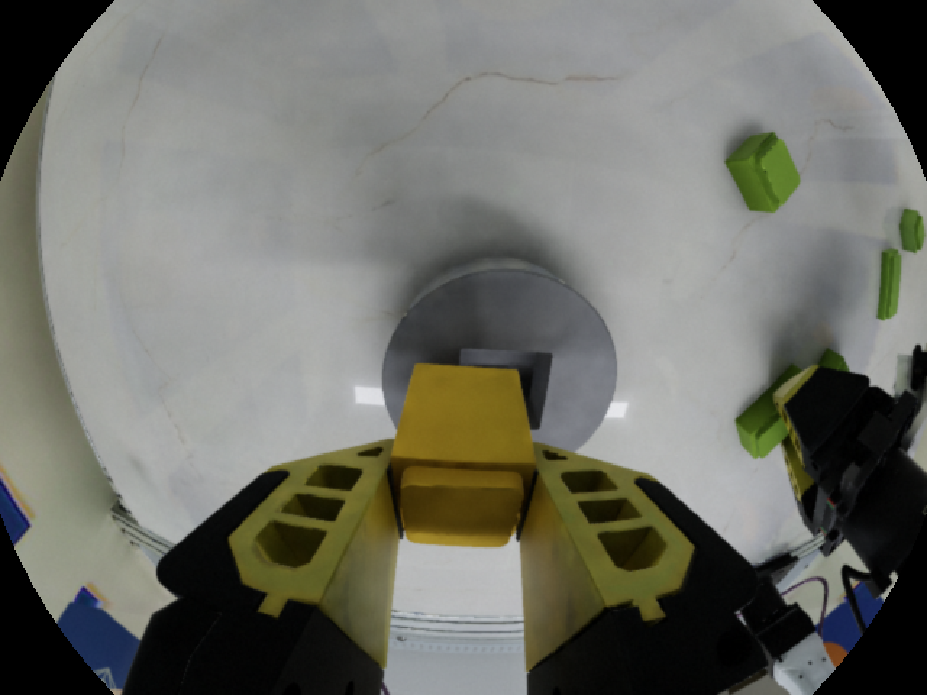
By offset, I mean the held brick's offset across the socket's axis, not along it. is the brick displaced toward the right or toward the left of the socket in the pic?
toward the left
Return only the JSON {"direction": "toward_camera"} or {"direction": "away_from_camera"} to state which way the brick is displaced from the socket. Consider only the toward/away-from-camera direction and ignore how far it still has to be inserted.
{"direction": "toward_camera"}
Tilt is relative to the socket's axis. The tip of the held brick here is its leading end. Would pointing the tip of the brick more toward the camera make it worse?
Yes
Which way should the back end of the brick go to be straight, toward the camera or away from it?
Toward the camera, by 7°.
